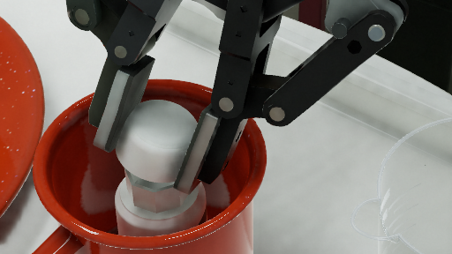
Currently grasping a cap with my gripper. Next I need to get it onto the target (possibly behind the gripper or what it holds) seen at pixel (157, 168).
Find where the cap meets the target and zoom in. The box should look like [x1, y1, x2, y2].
[70, 90, 210, 230]
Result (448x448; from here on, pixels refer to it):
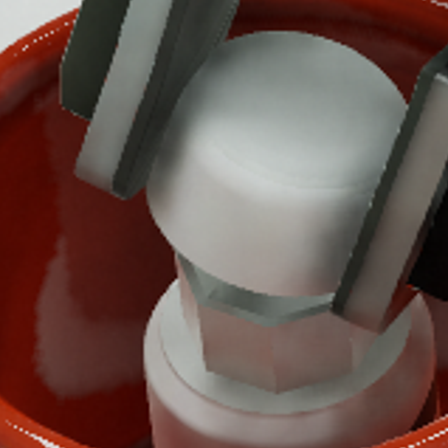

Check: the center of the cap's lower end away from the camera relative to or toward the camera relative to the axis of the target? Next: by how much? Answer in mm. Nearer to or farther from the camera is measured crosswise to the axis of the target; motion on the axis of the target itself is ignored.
1.6 mm toward

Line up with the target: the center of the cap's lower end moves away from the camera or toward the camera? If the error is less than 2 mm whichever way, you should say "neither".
neither
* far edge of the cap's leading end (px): (266, 106)
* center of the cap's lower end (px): (274, 199)
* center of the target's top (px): (280, 251)

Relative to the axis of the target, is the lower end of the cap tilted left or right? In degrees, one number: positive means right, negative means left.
-16
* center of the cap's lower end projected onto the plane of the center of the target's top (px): (280, 260)
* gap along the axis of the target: 10.8 mm
